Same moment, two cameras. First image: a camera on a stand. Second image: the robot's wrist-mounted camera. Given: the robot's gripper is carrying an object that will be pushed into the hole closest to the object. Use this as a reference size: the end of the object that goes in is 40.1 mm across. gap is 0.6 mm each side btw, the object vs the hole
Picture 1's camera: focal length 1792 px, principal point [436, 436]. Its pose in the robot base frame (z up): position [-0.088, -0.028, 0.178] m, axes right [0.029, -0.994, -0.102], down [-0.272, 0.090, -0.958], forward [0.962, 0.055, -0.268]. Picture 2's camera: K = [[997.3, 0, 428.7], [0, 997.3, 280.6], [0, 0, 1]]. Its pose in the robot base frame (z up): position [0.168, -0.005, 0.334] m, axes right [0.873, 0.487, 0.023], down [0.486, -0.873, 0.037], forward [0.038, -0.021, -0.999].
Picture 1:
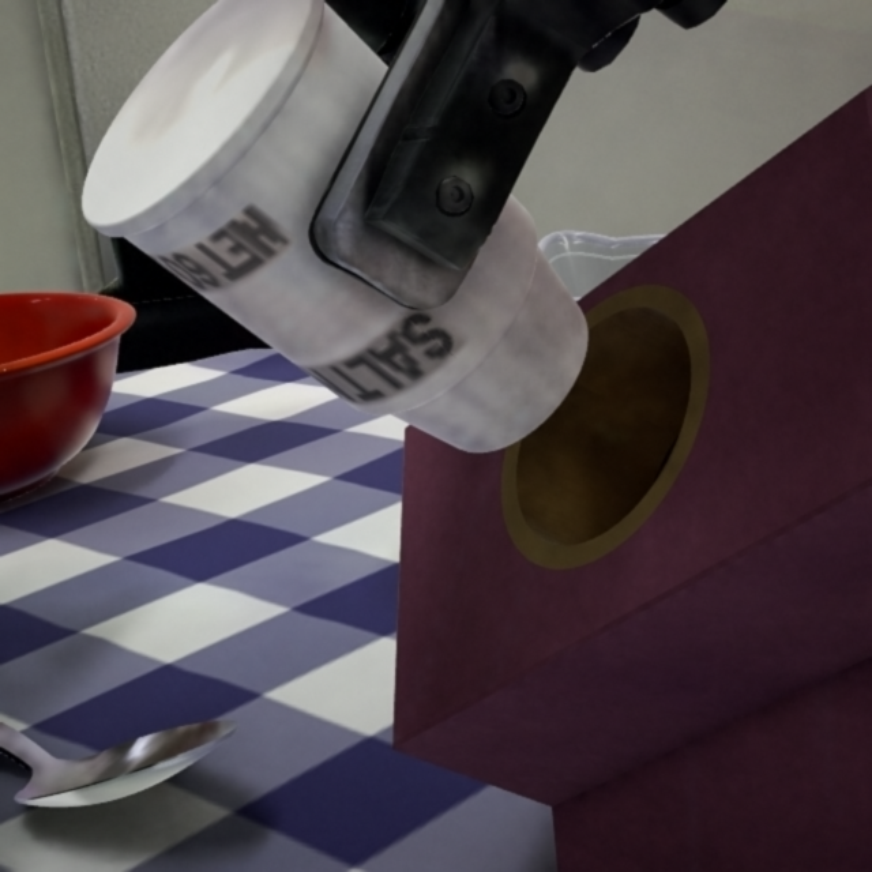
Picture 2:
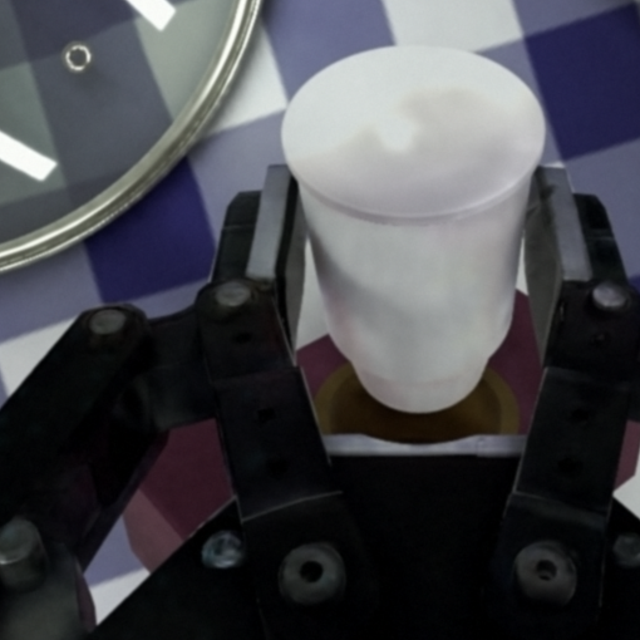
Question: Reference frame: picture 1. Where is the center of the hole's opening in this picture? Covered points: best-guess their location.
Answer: [599, 424]
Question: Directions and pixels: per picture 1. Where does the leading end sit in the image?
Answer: [523, 382]
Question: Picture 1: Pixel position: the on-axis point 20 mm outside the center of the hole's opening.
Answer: [504, 376]
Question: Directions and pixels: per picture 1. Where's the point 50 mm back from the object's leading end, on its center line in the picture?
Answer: [298, 185]
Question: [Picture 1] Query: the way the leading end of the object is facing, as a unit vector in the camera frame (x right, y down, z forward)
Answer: [0.67, 0.55, 0.51]
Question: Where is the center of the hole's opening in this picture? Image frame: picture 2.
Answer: [415, 412]
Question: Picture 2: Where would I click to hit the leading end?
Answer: [420, 364]
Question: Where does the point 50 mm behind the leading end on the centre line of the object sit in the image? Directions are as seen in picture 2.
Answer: [415, 206]
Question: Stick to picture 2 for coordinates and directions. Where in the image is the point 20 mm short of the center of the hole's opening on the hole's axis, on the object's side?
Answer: [416, 348]
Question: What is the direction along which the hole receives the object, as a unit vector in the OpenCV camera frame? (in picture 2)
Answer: [-0.02, 0.80, 0.60]
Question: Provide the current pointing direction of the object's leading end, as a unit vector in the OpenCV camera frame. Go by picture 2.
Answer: [0.01, 0.66, 0.75]
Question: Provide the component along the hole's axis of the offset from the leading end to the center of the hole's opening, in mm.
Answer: 15.7 mm
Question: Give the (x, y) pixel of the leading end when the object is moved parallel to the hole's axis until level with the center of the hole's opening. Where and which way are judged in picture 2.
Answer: [419, 414]
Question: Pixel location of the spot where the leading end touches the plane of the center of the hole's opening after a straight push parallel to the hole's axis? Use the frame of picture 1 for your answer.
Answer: [597, 420]
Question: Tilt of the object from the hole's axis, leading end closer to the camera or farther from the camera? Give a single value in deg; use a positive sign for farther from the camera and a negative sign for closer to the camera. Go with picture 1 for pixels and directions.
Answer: +1
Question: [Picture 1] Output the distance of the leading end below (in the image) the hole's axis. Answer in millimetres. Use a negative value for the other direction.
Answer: -0.5
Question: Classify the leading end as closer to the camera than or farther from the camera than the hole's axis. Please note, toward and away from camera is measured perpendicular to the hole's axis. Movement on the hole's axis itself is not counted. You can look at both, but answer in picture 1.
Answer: Farther
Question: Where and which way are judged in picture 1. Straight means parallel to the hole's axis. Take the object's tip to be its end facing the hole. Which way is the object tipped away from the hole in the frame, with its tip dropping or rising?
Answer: dropping
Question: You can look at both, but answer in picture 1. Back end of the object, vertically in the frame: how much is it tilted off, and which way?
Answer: 12°, up
